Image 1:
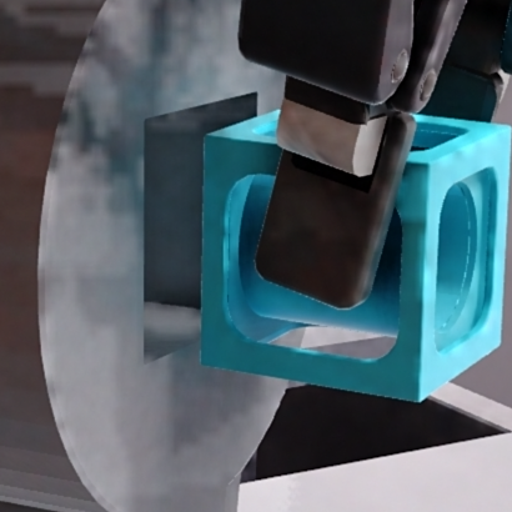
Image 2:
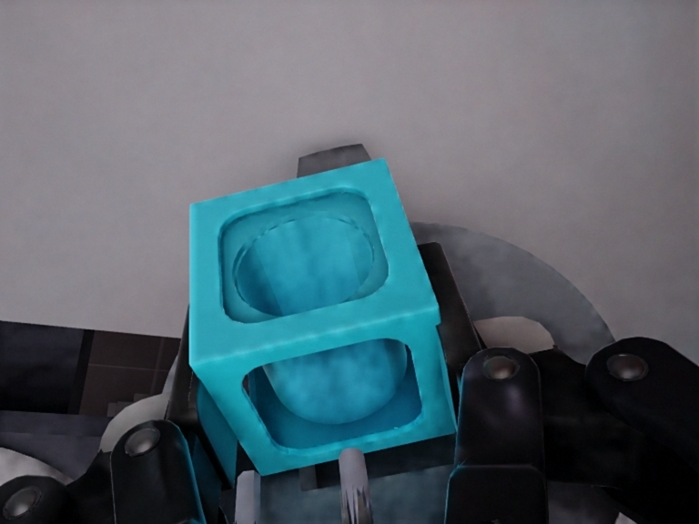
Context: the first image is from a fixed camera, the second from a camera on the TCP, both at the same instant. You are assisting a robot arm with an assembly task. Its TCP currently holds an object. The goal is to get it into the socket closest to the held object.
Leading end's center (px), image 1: (251, 229)
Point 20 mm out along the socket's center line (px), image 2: (371, 340)
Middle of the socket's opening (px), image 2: (382, 386)
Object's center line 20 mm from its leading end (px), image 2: (324, 324)
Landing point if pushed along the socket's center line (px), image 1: (224, 225)
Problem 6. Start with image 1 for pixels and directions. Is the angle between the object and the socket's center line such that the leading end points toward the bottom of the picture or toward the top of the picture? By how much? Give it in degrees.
Up, 1 degree
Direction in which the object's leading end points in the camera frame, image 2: [0.18, 0.67, 0.71]
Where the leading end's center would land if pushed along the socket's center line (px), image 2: (345, 386)
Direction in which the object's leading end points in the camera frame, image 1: [-0.91, -0.13, 0.40]
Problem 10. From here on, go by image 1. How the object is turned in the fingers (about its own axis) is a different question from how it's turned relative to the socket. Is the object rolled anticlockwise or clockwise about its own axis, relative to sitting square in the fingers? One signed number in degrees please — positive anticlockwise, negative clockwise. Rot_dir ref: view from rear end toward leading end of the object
2
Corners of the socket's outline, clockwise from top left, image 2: (284, 331), (448, 294), (503, 454), (301, 498)
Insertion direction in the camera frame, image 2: [0.16, 0.66, 0.73]
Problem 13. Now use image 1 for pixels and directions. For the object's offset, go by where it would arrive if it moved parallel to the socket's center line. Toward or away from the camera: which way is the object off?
Away from the camera
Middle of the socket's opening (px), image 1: (202, 223)
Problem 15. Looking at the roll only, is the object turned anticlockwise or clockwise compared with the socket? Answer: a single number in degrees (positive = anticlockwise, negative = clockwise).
1
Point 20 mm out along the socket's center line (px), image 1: (296, 235)
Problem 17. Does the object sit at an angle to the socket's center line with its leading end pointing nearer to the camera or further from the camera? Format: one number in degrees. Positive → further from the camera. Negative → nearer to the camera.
-2
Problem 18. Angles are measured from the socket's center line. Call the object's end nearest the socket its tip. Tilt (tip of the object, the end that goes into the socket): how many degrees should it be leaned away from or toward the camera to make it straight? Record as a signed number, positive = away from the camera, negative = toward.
2°
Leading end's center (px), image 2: (341, 373)
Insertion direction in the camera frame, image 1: [-0.90, -0.11, 0.42]
